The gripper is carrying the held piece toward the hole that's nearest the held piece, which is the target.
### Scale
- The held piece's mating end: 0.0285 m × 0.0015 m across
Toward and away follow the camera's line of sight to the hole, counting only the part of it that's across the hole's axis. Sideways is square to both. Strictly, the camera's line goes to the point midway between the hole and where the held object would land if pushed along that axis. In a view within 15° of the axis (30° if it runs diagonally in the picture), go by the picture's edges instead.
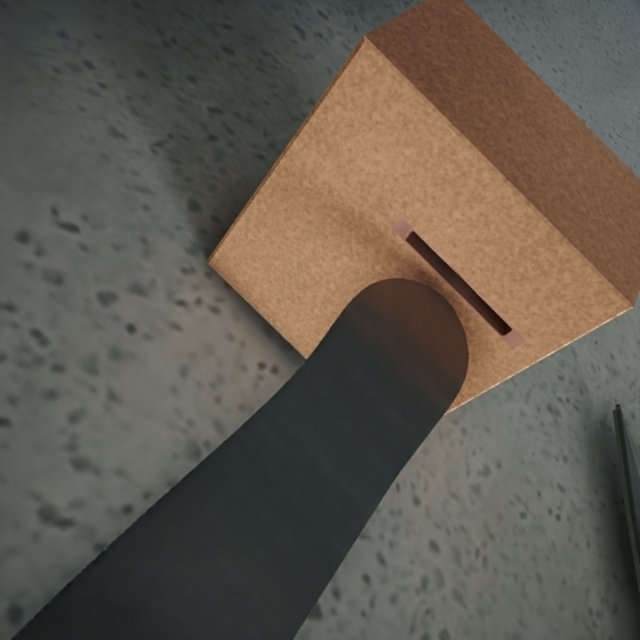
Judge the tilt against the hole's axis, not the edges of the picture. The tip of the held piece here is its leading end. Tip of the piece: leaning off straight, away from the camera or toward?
Toward
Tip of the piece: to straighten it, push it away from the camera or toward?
Away
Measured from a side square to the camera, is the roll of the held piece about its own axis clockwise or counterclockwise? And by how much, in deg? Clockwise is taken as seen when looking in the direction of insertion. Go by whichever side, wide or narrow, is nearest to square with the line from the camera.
clockwise, 11°
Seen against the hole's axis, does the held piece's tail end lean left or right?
left
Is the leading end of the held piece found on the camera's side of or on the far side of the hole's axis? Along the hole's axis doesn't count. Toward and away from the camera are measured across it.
far side
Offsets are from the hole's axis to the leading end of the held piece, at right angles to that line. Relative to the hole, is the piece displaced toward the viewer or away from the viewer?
Away from the viewer
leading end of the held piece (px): (444, 299)
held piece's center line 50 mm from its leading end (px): (319, 459)
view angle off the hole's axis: 38°
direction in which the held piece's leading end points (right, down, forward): [0.54, -0.56, 0.63]
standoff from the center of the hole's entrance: 3 mm
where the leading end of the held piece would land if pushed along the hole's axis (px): (449, 291)
